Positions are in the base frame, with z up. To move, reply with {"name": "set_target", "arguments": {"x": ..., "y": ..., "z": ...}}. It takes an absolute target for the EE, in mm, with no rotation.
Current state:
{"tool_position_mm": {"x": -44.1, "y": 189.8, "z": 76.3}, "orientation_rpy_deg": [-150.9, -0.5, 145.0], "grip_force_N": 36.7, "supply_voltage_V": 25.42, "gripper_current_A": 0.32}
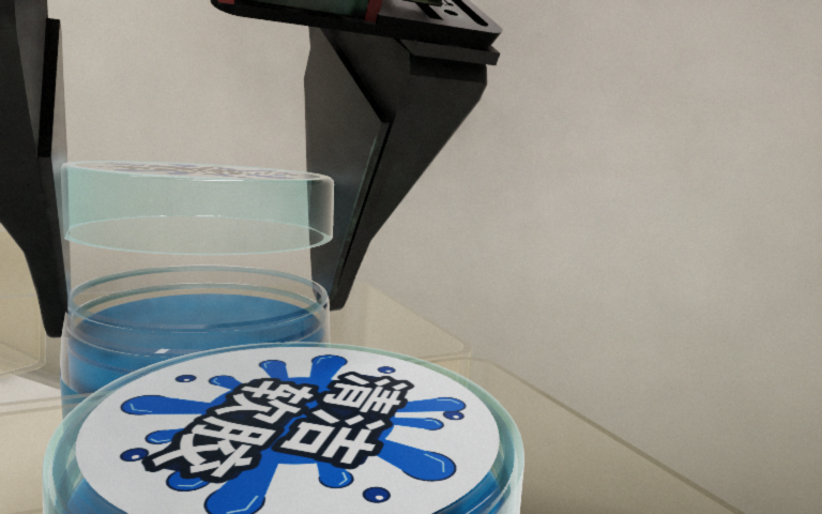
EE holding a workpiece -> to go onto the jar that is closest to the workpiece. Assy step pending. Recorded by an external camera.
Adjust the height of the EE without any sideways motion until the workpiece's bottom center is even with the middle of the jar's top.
{"name": "set_target", "arguments": {"x": -44.1, "y": 189.8, "z": 61.8}}
